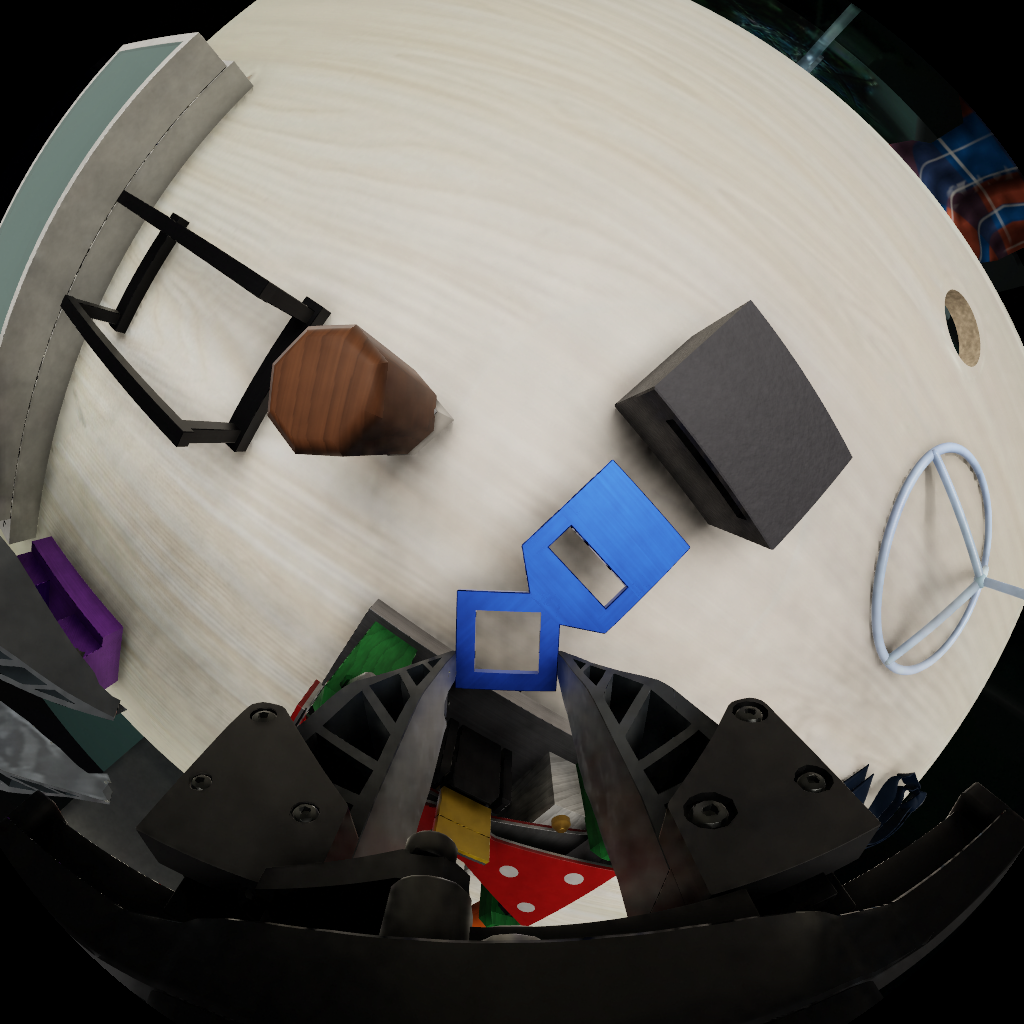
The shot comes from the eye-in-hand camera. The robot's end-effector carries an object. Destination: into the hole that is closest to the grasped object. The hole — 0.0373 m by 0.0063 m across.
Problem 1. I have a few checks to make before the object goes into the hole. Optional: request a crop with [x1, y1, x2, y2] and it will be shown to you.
[400, 310, 870, 780]
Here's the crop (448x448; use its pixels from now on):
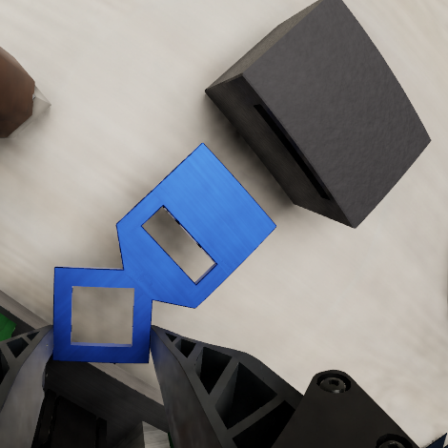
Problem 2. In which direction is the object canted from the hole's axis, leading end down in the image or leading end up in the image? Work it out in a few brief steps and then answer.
Leading end at [240, 185]
50 mm back along its center line: [116, 303]
If it were straight, that would be at [114, 294]
The difference has a component of 8.3 px down in the image
At about 3.35 px/mm, that's 8.3 / 3.35 = 2.5 mm
Its rear end leans asin(2.5 / 50) = 3° that way, so its leading end points up in the image
Answer: up
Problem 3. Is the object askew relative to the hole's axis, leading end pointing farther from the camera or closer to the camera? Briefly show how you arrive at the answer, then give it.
If it were straight, the object would be seen about 81° from end-on
It's seen about 73° from end-on
Its rear end leans 81 - 73 = 8° closer to the camera, so its leading end points farther from the camera
Answer: farther
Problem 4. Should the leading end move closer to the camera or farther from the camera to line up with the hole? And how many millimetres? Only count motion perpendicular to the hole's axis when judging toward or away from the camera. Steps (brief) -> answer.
Leading end at [240, 185], hole at [294, 153]
Gap along the axis ≈ 18.6 mm
Pushed straight in, it lands at [283, 144]
Its miss has a component of 1.6 px farther from the camera
Scale that way ≈ 0.98 px/mm
Offset = 1.6 / 0.98 = 1.6 mm
Answer: closer, 1.6 mm
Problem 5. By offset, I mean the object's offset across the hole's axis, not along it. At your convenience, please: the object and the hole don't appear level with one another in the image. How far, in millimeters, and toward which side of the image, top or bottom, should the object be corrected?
Toward the bottom, 4.3 mm
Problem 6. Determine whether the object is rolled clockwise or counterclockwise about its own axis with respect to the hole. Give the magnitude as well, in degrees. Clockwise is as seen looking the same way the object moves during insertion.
counterclockwise, 8°
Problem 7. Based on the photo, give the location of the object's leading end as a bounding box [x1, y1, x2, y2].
[200, 142, 277, 225]
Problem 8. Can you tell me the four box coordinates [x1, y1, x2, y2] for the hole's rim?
[252, 104, 331, 200]
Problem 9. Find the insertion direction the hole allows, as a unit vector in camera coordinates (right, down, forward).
[0.74, -0.66, -0.10]
